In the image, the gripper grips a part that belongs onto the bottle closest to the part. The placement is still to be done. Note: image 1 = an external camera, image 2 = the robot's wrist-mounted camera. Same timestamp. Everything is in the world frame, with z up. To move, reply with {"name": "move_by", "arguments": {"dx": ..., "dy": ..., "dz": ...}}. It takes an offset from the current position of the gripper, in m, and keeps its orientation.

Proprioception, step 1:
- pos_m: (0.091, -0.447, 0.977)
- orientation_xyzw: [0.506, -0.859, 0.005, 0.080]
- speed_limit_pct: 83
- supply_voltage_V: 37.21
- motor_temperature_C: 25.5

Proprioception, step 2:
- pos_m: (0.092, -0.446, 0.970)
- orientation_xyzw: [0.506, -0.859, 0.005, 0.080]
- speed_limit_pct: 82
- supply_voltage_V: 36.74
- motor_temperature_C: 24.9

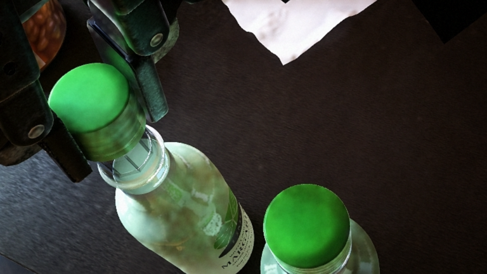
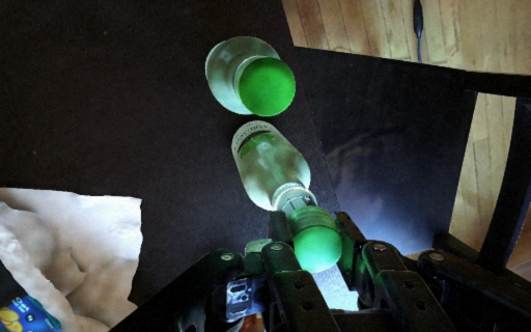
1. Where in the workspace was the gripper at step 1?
(0.091, -0.447, 0.977)
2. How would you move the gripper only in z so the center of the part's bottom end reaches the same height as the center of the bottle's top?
{"name": "move_by", "arguments": {"dx": 0.000, "dy": 0.000, "dz": -0.009}}
